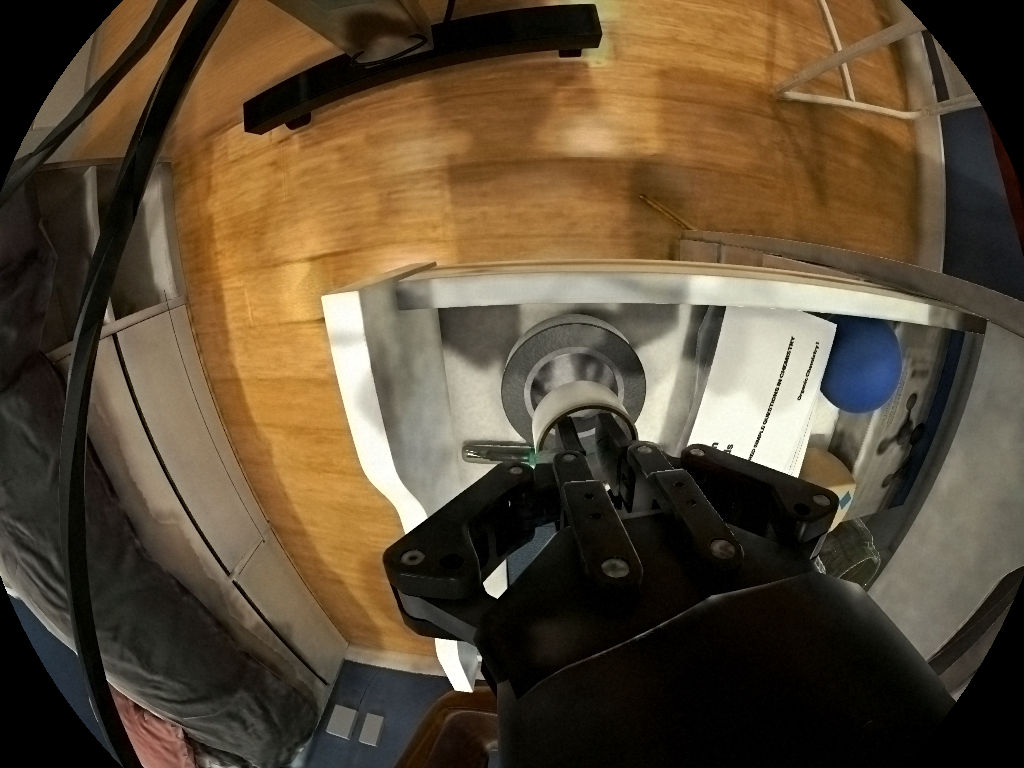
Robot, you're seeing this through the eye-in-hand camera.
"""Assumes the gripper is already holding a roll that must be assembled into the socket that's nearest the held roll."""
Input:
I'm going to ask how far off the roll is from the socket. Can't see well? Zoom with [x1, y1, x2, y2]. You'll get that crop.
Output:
[470, 340, 630, 500]
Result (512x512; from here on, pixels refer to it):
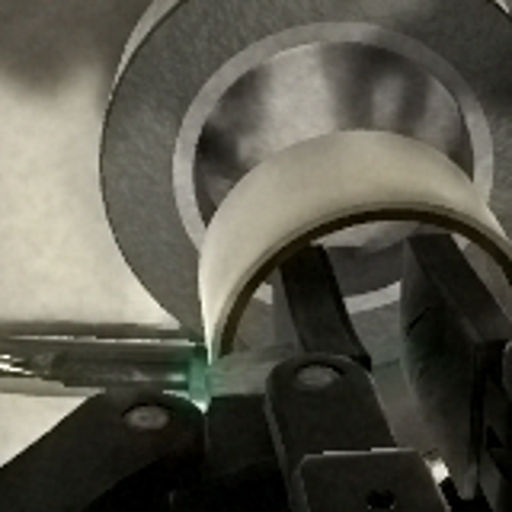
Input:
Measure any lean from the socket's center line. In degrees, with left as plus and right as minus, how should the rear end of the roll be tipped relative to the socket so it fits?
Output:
+6°
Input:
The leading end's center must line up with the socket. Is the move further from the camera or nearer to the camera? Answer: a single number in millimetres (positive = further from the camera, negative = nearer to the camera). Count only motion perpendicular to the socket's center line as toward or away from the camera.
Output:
-1
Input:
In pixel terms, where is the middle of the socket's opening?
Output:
(334, 176)
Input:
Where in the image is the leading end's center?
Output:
(348, 269)
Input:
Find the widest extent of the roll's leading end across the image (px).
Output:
299 px
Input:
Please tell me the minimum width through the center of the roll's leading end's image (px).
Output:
256 px
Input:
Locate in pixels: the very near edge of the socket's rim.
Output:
(313, 43)
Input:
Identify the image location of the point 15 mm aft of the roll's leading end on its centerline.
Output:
(367, 321)
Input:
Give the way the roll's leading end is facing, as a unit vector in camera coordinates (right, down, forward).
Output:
[-0.02, -0.39, 0.92]
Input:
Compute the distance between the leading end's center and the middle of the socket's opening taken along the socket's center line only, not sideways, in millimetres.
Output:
31 mm
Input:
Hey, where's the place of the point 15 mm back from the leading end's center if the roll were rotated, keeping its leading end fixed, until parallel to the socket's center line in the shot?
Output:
(356, 323)
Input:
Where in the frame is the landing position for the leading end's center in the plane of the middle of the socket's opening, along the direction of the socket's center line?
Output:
(335, 179)
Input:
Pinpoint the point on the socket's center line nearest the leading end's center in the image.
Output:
(348, 265)
